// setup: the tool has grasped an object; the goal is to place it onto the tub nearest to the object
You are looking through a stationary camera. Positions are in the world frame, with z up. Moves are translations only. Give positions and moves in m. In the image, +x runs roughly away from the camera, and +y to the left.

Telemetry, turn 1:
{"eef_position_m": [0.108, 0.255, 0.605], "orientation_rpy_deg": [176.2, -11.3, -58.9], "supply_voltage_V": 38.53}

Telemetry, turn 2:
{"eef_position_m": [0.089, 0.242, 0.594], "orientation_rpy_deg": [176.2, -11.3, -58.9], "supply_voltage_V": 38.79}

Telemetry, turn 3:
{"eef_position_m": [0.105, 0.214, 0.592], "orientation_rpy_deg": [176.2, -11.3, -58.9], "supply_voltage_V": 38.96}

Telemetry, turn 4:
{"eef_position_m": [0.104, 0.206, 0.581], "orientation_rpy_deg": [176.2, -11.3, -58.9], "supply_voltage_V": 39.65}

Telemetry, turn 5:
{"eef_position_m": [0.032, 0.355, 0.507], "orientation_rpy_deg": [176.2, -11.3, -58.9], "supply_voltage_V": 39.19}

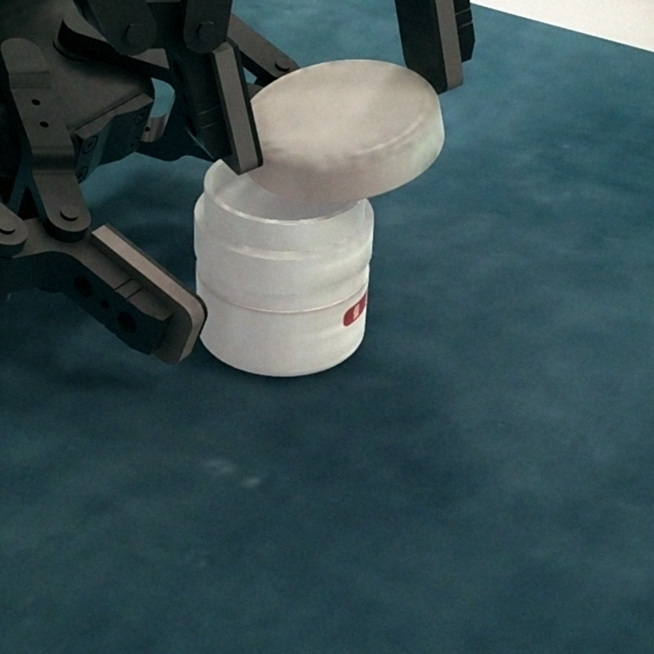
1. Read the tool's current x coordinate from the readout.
0.032 m
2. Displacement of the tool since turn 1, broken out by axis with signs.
[-0.076, 0.100, -0.098]
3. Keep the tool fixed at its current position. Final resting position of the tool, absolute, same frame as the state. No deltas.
[0.032, 0.355, 0.507]
